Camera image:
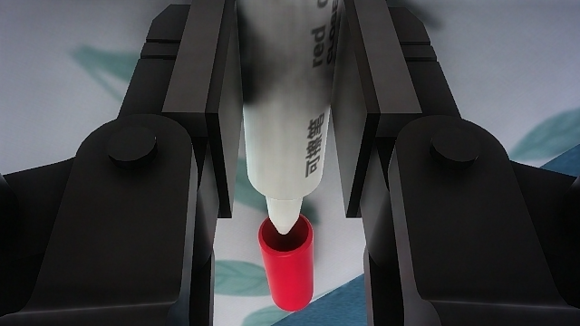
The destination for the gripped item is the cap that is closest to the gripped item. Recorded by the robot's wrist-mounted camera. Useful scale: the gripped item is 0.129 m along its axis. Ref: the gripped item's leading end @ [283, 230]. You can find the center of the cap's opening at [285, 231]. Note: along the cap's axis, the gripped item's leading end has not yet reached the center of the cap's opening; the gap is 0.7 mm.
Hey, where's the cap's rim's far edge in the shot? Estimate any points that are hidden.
[282, 212]

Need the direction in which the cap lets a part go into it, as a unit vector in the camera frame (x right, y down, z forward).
[0.06, 0.67, 0.74]

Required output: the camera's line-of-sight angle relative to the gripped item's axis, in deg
32 degrees

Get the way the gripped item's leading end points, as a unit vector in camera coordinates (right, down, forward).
[-0.02, 0.65, 0.76]

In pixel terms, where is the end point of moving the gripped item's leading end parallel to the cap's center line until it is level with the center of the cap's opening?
[283, 231]

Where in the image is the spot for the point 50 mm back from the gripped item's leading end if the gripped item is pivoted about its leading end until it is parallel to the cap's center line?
[266, 88]

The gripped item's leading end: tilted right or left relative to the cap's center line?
Left

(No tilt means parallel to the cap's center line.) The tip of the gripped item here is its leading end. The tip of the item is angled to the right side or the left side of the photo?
It is angled to the left side.

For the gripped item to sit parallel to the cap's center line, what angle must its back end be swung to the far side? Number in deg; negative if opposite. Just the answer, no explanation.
2

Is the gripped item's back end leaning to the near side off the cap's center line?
Yes

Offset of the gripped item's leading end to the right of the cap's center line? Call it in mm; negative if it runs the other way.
0
